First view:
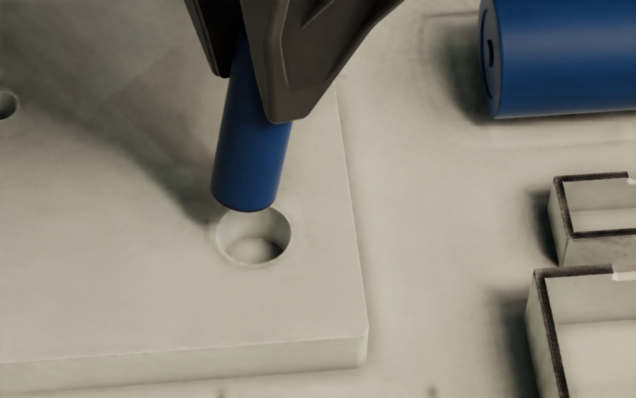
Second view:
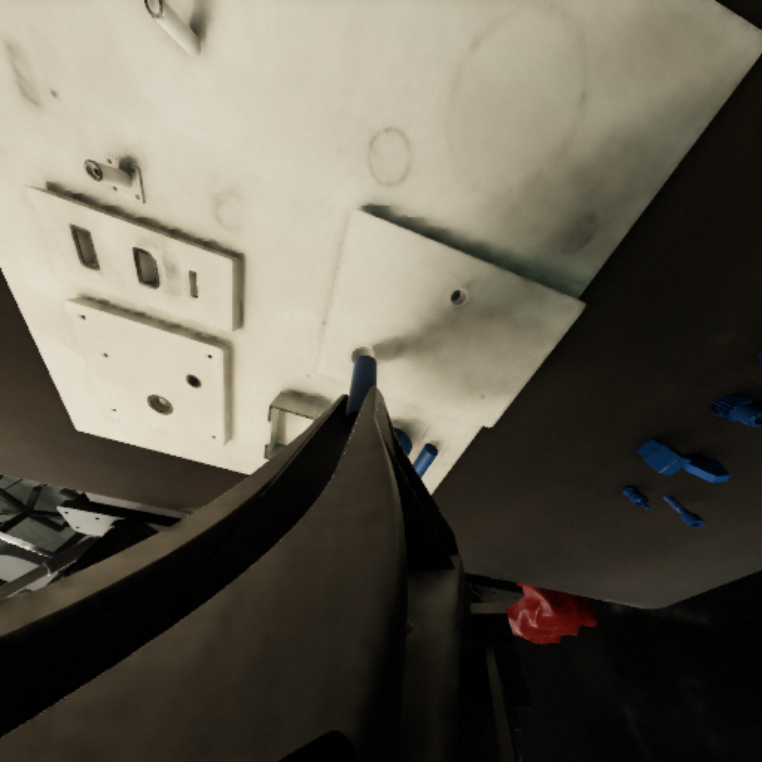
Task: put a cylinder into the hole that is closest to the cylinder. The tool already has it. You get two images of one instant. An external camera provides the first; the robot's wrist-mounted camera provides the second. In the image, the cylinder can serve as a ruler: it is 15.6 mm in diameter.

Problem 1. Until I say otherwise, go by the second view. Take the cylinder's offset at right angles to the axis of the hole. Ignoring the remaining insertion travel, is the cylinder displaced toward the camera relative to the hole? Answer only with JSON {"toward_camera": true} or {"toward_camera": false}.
{"toward_camera": true}
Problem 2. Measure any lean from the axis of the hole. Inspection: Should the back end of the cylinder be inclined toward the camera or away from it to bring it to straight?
The back end should be inclined 9° toward the camera.
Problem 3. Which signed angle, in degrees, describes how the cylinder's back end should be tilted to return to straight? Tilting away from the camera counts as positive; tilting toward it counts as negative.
-9°
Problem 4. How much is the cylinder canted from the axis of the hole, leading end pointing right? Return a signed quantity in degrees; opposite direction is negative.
-6
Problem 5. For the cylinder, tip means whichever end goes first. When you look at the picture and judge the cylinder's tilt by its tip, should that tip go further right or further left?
The tip should go further right.
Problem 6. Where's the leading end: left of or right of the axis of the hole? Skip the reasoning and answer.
Right
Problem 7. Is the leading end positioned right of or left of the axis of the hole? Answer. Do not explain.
Right
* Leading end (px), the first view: (243, 189)
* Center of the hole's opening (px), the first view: (253, 233)
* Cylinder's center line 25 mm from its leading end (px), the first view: (259, 110)
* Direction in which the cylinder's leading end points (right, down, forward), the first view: [-0.17, 0.70, 0.70]
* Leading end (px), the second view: (365, 364)
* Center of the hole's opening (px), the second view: (363, 358)
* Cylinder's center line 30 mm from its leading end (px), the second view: (362, 395)
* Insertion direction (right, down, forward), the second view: [0.06, -0.49, 0.87]
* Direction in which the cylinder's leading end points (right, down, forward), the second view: [0.00, -0.64, 0.77]
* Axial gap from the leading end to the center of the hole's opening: 13.6 mm
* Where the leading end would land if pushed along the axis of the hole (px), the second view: (367, 356)
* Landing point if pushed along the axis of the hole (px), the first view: (243, 224)
